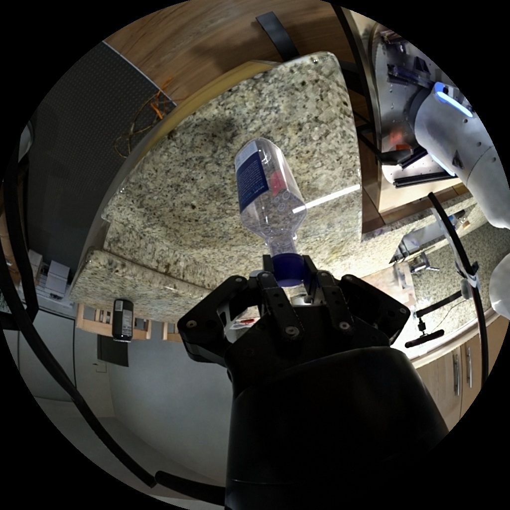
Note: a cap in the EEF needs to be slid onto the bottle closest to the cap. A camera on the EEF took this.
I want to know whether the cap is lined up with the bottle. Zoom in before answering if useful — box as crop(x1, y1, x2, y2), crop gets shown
crop(250, 210, 350, 310)
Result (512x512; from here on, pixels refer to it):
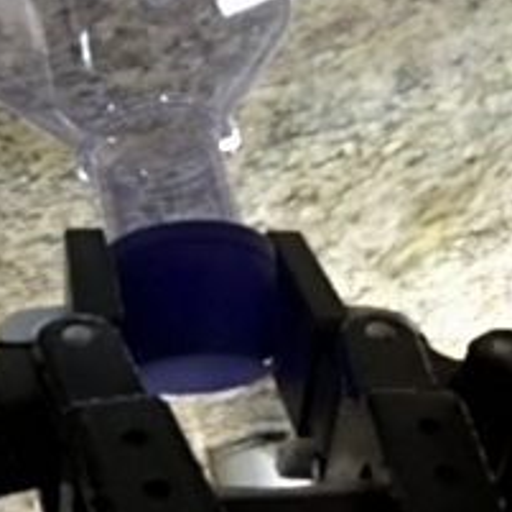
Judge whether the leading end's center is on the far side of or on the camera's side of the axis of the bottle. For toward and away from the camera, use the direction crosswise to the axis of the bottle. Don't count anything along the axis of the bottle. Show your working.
Leading end at (186, 256), bottle at (179, 249)
Gap along the axis ≈ 2.8 mm
Pushed straight on, it lands at (182, 242)
Its miss has a component of 5.9 px towards the camera
Scale that way ≈ 2.33 px/mm
Offset = 5.9 / 2.33 = 2.5 mm
Answer: Camera's side
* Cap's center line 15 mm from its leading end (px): (192, 337)
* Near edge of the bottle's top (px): (172, 219)
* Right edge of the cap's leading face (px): (273, 247)
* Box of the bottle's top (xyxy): [111, 215, 246, 280]
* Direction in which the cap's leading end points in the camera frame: [0.00, -0.91, 0.42]
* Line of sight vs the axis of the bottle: 65°
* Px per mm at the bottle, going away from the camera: 2.3
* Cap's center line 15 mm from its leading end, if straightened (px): (203, 335)
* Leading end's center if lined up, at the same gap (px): (182, 263)
